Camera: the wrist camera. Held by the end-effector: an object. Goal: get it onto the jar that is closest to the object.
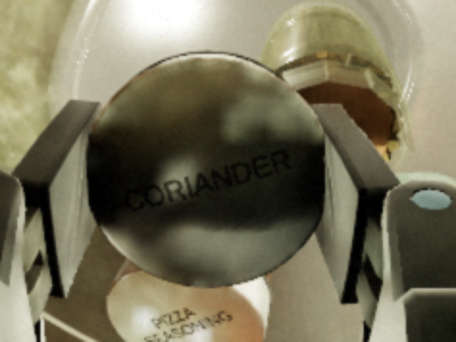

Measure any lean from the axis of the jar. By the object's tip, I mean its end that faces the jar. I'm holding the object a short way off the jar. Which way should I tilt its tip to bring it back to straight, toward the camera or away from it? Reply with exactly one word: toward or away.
toward
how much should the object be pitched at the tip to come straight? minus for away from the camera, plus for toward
+14.8°
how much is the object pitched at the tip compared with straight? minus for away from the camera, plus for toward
-14.8°
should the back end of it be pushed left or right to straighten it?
left
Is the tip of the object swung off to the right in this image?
No.
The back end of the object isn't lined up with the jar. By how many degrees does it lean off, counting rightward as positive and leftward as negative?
+9.2°
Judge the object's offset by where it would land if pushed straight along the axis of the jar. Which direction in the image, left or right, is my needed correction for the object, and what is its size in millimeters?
Right, 24.3 mm
